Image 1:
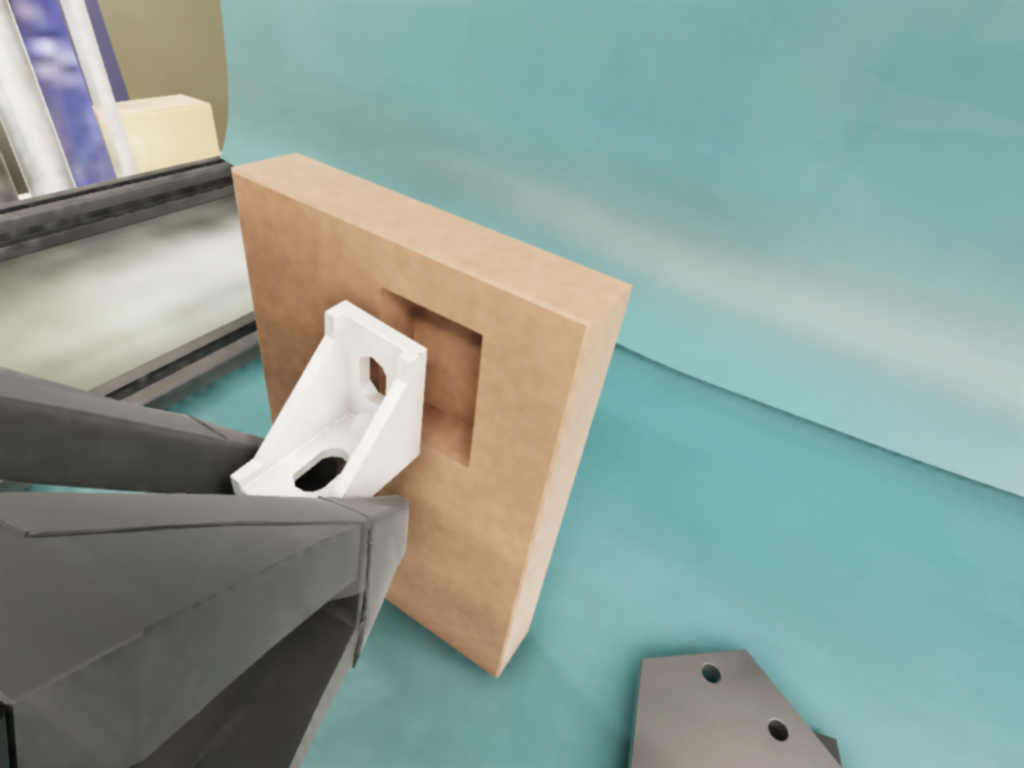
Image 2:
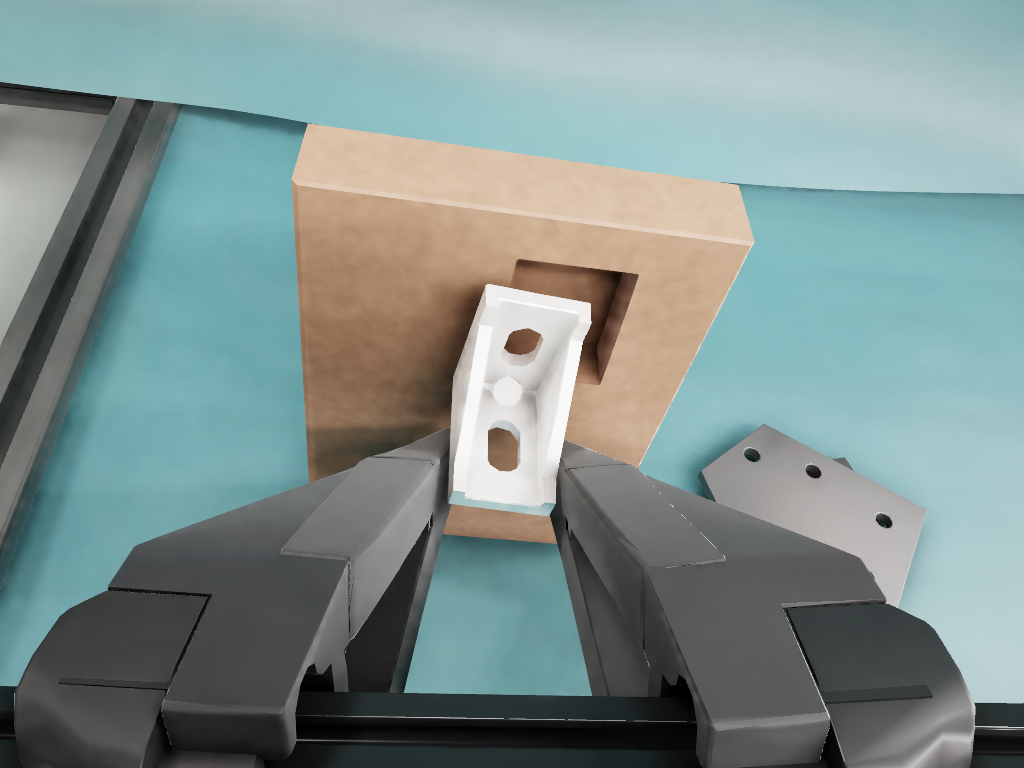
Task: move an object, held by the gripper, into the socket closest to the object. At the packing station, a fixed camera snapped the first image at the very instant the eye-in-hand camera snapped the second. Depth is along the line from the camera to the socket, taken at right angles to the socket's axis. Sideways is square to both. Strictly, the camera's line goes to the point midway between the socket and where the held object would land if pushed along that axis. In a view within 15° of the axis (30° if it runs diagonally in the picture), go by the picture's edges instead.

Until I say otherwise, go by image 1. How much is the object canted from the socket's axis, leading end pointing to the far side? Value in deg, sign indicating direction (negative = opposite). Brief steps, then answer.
If it were straight, the object would be seen about 54° from end-on
It's seen about 57° from end-on
Its back end leans 57 - 54 = 3° to the far side, so its leading end points to the near side
=> -3
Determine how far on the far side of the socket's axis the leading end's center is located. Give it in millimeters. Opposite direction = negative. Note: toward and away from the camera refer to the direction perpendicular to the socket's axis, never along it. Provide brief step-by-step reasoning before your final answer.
Image 1: leading end at (383, 381), socket at (425, 381)
Image 2: leading end at (519, 342), socket at (560, 327)
Let g be the gap along the axis, d the offset away from image 1's camera, and s the offset downward in image 1
s ≈ -4.6 mm
In image 1 it looks 6.2 mm out along the axis: 0.78 g + 0.63 d + 0.02 s = 6.2
In image 2 it looks -7.7 mm across the axis (right is positive): -0.79 d + 0.61 s = -7.7
Solving: g = 3.1 mm, d = 6.2 mm
=> +6.2
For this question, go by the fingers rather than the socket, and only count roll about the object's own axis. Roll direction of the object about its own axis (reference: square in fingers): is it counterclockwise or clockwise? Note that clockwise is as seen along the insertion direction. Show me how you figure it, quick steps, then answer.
Across its leading end, its midline runs from (343, 356) to (424, 406)
Square in the fingers, that would run from (345, 365) to (424, 397)
So it's rolled about 13° clockwise
=> clockwise
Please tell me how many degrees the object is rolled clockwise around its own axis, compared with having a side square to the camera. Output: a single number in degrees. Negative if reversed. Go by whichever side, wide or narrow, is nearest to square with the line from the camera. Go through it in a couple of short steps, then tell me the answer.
Across its leading end, its midline runs from (343, 356) to (424, 406)
Square to the camera, that would run from (349, 338) to (415, 422)
So it's rolled about 34° counterclockwise
=> -34
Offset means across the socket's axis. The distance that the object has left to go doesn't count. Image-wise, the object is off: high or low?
High
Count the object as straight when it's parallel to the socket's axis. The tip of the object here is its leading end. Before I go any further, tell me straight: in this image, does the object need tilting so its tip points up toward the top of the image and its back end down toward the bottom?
No
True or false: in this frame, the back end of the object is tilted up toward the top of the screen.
False
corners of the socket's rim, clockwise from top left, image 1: (378, 285), (486, 336), (468, 468), (378, 416)
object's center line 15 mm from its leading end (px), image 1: (322, 425)
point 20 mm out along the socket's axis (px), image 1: (346, 439)
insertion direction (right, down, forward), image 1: [0.52, -0.47, 0.71]
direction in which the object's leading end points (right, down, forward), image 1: [0.53, -0.51, 0.68]
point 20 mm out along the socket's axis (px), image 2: (564, 412)
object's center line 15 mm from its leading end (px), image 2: (518, 409)
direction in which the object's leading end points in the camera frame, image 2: [0.01, -0.81, 0.59]
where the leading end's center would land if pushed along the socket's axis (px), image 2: (519, 330)
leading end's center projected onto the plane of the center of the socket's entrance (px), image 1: (394, 373)
